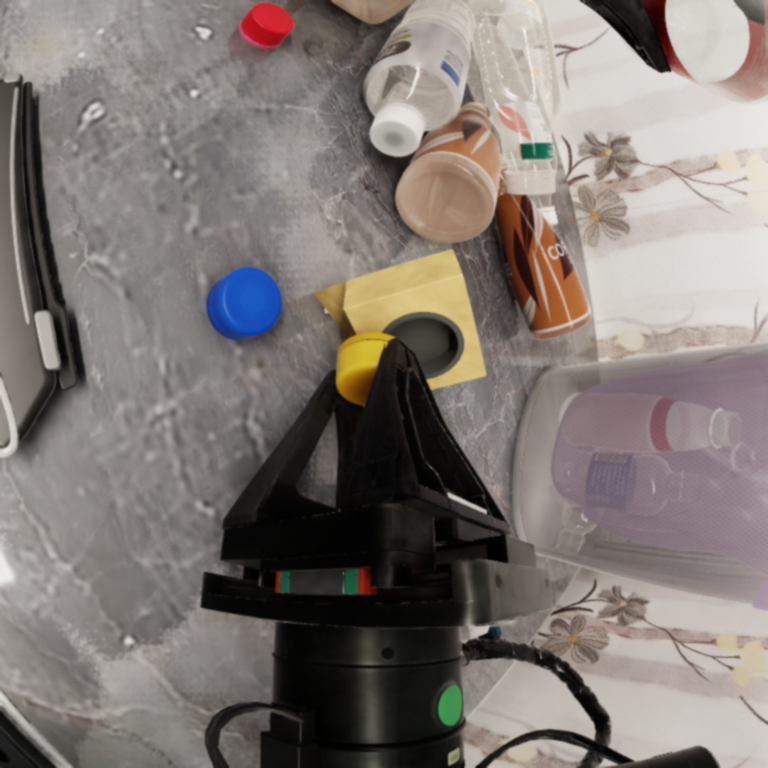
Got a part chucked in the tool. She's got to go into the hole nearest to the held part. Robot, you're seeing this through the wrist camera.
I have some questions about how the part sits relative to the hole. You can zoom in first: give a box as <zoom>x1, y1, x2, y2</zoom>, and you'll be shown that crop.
<zoom>210, 160, 500, 450</zoom>
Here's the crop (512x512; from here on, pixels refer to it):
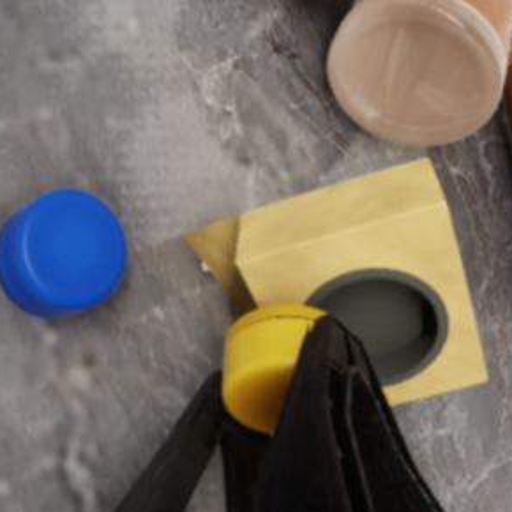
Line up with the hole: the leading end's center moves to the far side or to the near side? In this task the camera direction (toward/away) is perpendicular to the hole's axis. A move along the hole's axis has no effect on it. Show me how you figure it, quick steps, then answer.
Leading end at (288, 346), hole at (372, 332)
Gap along the axis ≈ 8.0 mm
Pushed straight in, it lands at (288, 325)
Its miss has a component of 12.3 px to the near side
Scale that way ≈ 3.13 px/mm
Offset = 12.3 / 3.13 = 3.9 mm
=> far side
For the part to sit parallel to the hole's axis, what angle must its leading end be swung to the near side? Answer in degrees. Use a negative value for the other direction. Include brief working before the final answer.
If it were straight, the part would be seen about 40° from end-on
It's seen about 51° from end-on
Its rear end leans 51 - 40 = 11° to the far side, so its leading end points to the near side
=> -11
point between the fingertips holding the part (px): (283, 358)
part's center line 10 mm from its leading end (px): (287, 380)
